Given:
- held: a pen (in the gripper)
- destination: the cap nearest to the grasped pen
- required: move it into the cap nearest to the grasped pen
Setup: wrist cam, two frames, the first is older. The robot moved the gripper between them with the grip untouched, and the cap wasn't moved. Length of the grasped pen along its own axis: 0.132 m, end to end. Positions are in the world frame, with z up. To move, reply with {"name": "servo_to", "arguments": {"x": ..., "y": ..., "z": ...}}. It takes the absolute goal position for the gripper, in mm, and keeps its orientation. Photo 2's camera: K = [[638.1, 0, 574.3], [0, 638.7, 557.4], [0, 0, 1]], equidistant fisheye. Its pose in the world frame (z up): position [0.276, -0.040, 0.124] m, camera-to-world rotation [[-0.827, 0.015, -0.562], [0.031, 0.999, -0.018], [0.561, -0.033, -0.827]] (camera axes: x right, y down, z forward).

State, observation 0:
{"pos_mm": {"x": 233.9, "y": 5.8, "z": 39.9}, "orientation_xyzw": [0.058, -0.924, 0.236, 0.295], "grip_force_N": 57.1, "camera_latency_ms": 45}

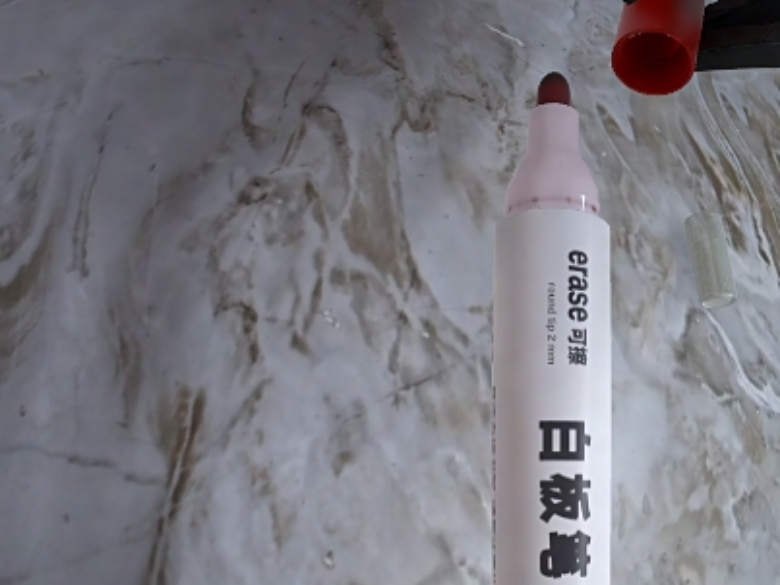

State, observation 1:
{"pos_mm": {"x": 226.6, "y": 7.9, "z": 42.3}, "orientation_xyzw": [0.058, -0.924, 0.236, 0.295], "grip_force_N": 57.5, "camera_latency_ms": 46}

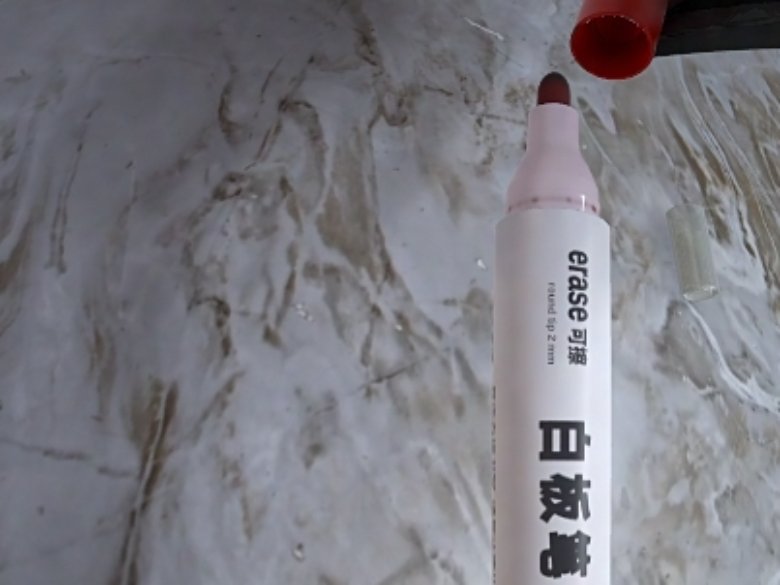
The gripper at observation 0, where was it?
{"x": 233.9, "y": 5.8, "z": 39.9}
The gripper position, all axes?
{"x": 226.6, "y": 7.9, "z": 42.3}
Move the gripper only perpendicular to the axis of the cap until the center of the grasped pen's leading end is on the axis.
{"name": "servo_to", "arguments": {"x": 217.9, "y": 11.1, "z": 38.9}}
